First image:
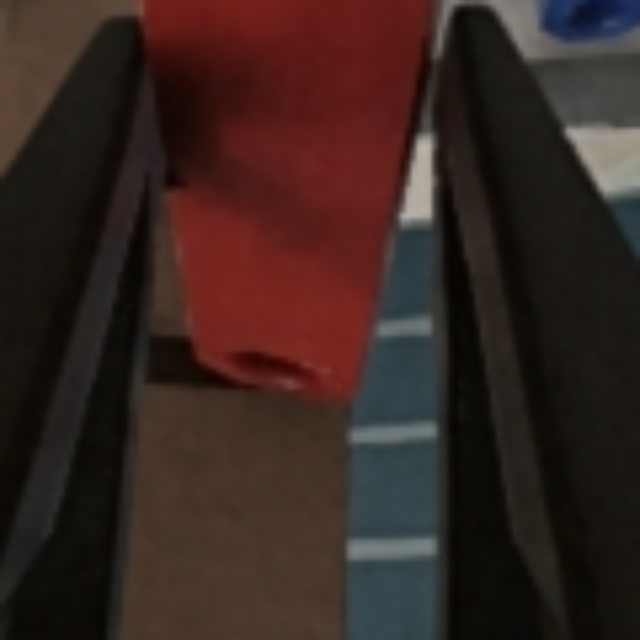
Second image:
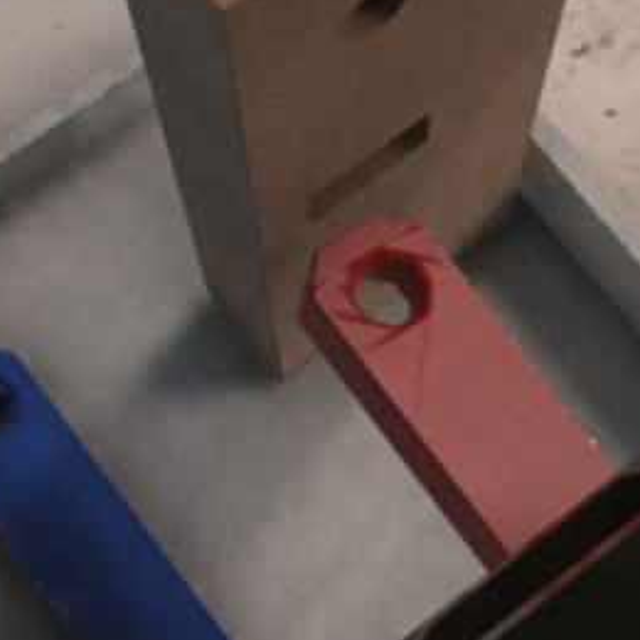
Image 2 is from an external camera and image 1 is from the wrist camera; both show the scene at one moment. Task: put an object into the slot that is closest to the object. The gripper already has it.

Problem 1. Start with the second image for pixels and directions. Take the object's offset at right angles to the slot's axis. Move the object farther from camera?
Yes

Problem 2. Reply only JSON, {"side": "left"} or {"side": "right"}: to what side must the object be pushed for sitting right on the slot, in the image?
{"side": "right"}

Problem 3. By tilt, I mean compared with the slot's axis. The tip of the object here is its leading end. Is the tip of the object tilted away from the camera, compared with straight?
No

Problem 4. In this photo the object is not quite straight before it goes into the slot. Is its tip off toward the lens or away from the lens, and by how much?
Toward the lens, 2°

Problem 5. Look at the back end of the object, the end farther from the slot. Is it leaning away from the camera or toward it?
Away
